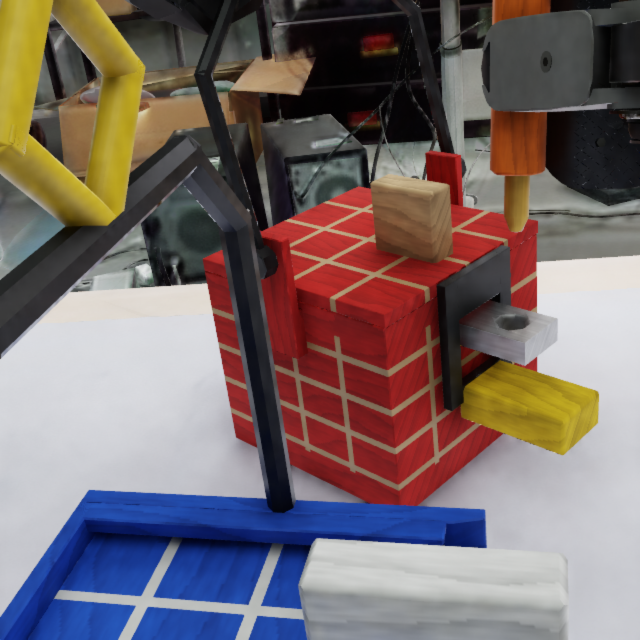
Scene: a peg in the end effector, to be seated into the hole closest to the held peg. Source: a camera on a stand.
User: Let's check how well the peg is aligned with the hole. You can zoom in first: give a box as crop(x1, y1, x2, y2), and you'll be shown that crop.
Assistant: crop(320, 70, 640, 390)
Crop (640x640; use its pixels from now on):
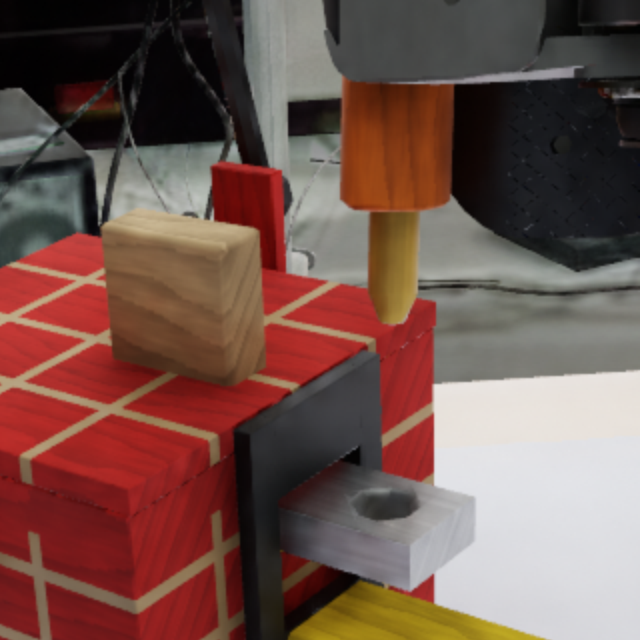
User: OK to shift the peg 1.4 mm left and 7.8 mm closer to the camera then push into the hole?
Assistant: Not yet. Swing the peg's top 2° left and 13° closer to the camera, pivoting on its lower end. Then make that move, and push it straight in.
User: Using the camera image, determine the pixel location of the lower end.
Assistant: [391, 322]
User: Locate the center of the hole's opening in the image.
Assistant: [384, 503]
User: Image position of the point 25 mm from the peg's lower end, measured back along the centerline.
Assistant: [396, 127]
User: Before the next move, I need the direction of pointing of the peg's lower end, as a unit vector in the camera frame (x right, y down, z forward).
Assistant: [0.03, 0.97, 0.26]
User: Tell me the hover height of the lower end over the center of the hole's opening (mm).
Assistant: 22.6 mm
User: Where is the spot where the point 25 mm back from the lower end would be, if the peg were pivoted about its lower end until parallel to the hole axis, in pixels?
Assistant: [388, 136]
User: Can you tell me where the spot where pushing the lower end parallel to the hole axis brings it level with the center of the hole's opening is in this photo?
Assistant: [394, 476]
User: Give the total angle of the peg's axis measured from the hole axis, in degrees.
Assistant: 13°
